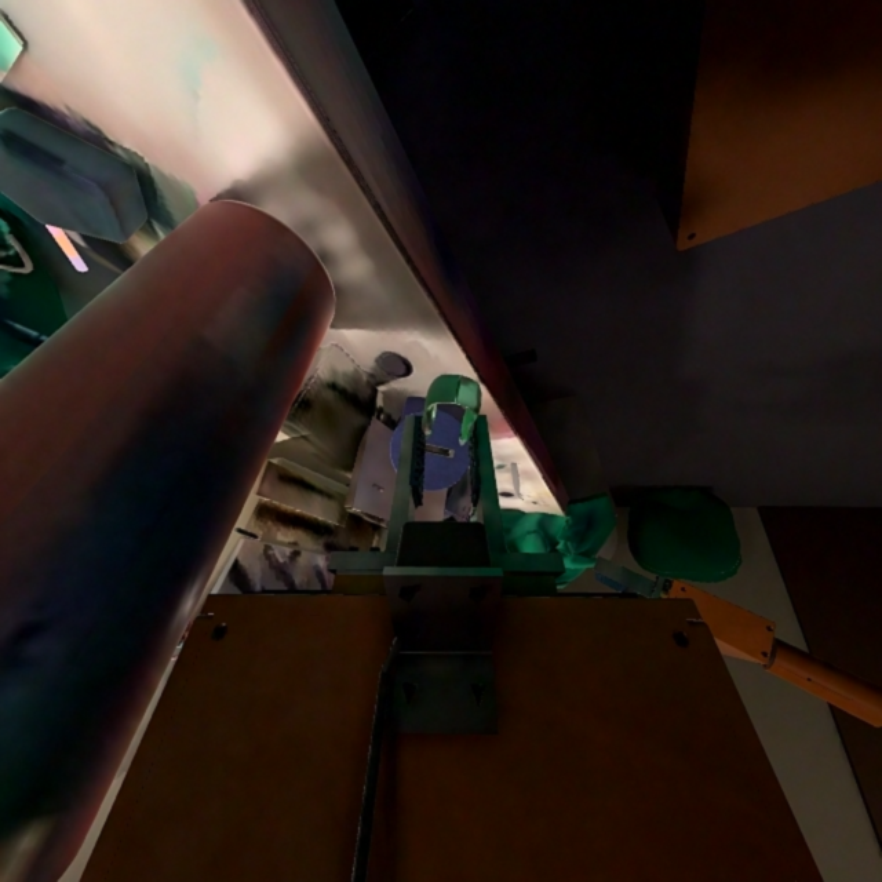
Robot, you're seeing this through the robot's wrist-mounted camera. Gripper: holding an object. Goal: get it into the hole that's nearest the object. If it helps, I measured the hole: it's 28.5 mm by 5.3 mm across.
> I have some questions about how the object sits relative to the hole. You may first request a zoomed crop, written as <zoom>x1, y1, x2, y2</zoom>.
<zoom>380, 350, 520, 490</zoom>
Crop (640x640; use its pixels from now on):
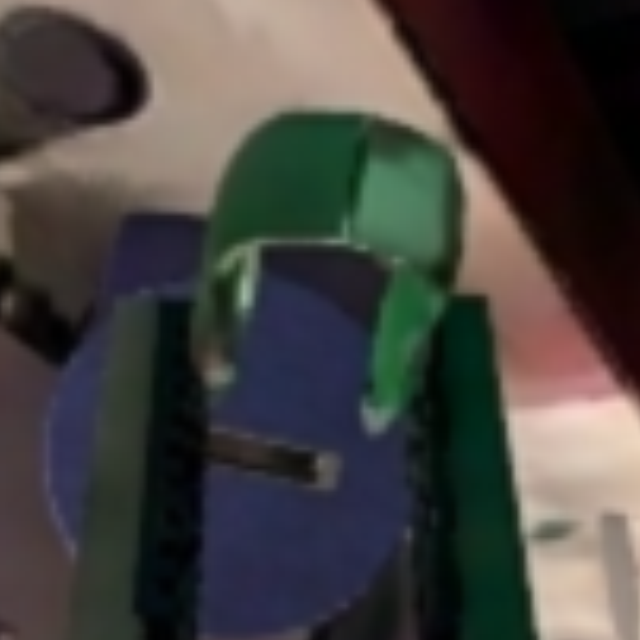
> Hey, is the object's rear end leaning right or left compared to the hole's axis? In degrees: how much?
6 deg left
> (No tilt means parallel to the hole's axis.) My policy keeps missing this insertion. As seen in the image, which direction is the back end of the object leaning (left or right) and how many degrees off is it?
Left, 6 degrees
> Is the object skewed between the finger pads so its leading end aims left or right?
left
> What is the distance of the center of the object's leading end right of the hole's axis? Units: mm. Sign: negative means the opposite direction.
6.1
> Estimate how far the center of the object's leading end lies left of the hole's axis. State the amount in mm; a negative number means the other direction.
-6.1
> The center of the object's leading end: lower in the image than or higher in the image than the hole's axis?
higher
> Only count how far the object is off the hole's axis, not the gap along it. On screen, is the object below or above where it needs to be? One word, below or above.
above
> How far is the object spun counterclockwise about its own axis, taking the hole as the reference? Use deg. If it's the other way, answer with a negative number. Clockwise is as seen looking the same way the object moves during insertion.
3
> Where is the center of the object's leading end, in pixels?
(290, 421)
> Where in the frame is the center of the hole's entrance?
(236, 451)
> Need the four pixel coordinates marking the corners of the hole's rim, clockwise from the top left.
(157, 417), (322, 454), (315, 485), (150, 447)
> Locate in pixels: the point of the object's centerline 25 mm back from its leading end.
(296, 396)
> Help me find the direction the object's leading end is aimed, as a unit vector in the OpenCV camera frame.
[-0.02, 0.14, 0.99]
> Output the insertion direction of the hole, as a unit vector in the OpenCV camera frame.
[-0.13, 0.16, 0.98]
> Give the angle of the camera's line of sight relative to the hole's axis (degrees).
9
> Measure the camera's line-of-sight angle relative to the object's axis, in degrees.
8
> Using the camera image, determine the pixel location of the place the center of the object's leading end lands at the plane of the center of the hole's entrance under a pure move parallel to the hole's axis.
(272, 441)
